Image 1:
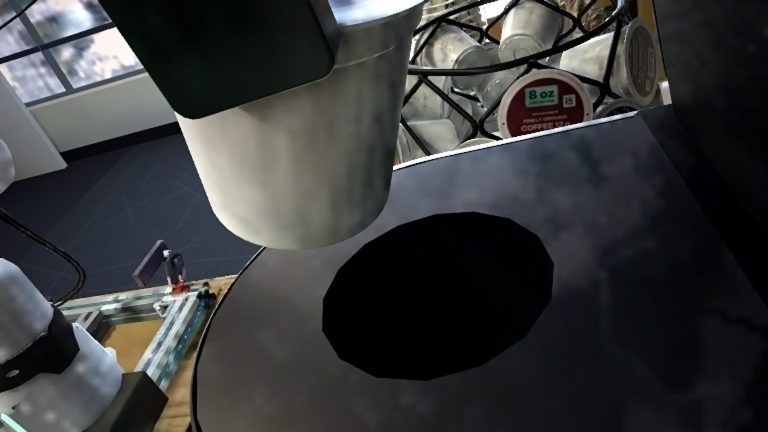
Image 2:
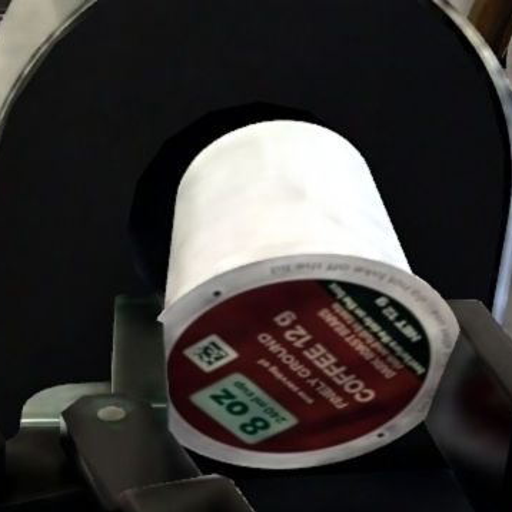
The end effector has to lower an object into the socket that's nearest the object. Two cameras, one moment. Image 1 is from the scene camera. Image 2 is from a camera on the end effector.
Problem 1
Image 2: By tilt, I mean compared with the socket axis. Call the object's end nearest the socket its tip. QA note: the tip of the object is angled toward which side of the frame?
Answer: Right
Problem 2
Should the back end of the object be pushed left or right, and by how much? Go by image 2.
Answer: Right, 7°
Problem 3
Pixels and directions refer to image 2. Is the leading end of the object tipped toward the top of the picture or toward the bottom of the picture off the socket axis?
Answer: Up
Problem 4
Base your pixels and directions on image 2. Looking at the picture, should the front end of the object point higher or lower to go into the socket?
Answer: lower
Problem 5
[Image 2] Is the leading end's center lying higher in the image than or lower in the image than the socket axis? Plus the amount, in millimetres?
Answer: Higher, 19 mm
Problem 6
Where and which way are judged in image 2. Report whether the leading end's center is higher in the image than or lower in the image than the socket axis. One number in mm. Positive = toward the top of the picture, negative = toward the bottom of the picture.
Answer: +19
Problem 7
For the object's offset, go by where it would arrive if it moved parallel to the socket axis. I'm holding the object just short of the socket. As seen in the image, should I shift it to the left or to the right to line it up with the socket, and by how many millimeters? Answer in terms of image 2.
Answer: To the right, 4 mm
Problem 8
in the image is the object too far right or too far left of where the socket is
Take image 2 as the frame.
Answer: too far left
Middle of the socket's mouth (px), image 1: (431, 283)
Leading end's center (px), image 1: (301, 193)
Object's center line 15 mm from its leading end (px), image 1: (295, 131)
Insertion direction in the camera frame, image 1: [0.29, 0.80, 0.53]
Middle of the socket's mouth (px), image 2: (250, 222)
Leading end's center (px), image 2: (272, 194)
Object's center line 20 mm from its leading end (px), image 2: (282, 266)
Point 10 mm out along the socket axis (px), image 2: (260, 239)
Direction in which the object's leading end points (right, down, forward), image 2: [0.00, -0.69, 0.72]
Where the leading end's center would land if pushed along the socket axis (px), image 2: (235, 141)
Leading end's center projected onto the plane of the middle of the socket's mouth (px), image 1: (353, 307)
